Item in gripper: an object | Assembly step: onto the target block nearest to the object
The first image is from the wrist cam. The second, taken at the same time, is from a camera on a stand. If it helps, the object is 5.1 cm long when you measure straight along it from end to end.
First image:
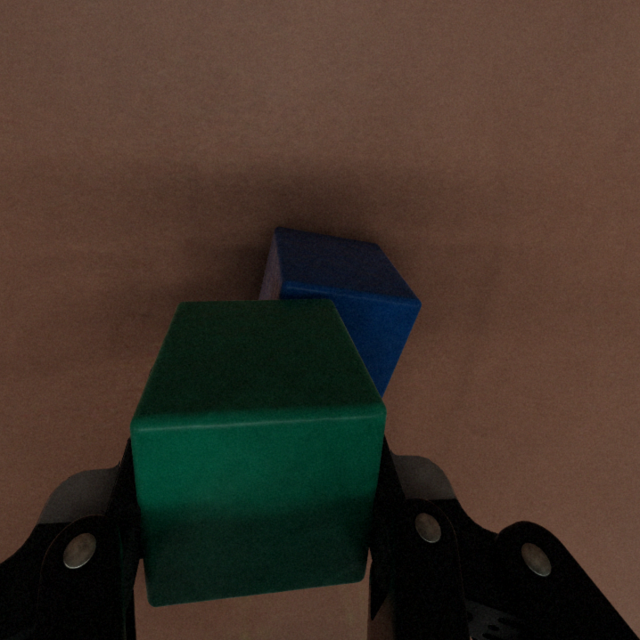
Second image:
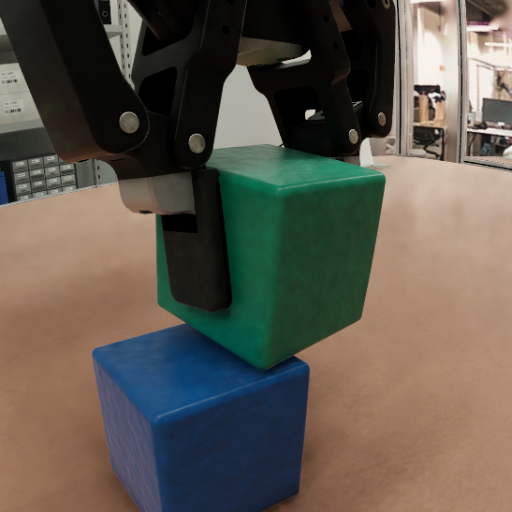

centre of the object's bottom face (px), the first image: (256, 364)
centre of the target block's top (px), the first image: (337, 351)
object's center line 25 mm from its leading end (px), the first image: (258, 420)
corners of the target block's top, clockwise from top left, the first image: (284, 283), (425, 304), (381, 406), (256, 394)
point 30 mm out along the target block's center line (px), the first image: (360, 424)
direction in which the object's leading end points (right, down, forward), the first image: [-0.12, -0.28, 0.95]
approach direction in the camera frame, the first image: [-0.10, -0.40, 0.91]
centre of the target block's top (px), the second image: (194, 354)
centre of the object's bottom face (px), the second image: (260, 313)
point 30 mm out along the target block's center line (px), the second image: (189, 256)
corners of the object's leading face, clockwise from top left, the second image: (155, 306), (258, 271), (362, 321), (262, 375)
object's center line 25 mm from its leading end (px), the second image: (266, 242)
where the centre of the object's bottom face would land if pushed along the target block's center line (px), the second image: (259, 325)
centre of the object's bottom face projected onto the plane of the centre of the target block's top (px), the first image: (256, 355)

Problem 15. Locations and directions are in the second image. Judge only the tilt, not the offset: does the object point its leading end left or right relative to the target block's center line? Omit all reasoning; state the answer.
left

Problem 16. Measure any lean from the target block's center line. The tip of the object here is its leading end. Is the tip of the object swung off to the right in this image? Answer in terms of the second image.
No.

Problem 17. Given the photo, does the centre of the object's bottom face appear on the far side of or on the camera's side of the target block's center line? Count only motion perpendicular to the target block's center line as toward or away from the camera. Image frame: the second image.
far side

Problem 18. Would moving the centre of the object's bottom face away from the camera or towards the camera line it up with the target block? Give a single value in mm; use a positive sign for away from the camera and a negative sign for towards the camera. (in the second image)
-20.3

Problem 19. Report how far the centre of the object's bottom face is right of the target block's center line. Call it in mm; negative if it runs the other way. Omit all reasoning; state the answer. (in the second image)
20.6

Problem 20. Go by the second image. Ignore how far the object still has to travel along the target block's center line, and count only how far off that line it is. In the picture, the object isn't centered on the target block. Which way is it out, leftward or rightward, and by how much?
Rightward, 20.6 mm

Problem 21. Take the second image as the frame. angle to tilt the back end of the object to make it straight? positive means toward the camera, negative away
-6.2°

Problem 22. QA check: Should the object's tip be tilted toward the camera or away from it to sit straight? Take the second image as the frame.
The tip should be tilted 6.2° toward the camera.

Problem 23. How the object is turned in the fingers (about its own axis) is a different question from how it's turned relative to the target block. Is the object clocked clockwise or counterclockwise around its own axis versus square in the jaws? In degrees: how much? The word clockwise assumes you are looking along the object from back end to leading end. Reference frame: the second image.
2.5 deg counterclockwise

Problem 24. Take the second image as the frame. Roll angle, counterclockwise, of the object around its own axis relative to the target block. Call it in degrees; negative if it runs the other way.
9.9

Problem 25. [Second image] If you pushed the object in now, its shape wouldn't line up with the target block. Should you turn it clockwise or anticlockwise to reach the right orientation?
Turn it clockwise.

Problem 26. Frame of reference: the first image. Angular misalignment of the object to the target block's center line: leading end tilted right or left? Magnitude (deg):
2.3 deg left

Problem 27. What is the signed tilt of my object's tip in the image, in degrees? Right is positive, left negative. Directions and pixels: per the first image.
-2.3°

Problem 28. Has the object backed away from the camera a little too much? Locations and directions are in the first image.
No

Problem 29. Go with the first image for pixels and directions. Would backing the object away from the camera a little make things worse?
No
